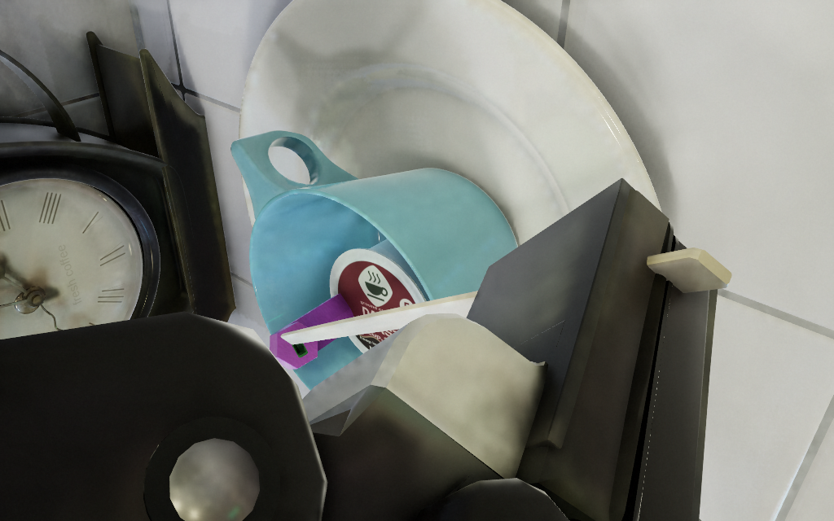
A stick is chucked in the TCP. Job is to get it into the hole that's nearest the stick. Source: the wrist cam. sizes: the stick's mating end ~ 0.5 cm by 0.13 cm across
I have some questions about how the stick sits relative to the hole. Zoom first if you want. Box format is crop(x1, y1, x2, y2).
crop(230, 290, 330, 390)
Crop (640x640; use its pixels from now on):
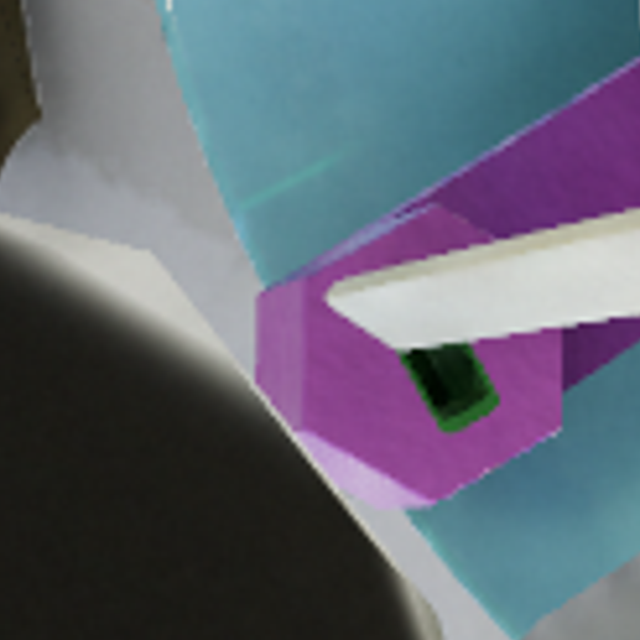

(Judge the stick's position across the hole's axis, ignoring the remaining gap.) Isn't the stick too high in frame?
Yes

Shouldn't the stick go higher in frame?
No

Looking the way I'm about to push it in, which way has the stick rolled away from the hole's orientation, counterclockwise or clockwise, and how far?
Counterclockwise, 27°.

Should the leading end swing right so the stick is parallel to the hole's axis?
Yes

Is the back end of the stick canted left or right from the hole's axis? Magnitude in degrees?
Right, 2°
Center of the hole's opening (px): [436, 353]
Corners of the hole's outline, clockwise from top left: [379, 310], [428, 282], [491, 395], [443, 423]
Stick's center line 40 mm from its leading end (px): [568, 282]
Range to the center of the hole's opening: 23.3 cm
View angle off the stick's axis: 12°

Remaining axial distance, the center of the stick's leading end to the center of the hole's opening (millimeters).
Unclear when looking along the axis: roughly 0 to 21 mm. A side view would help.
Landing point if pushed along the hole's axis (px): [359, 318]
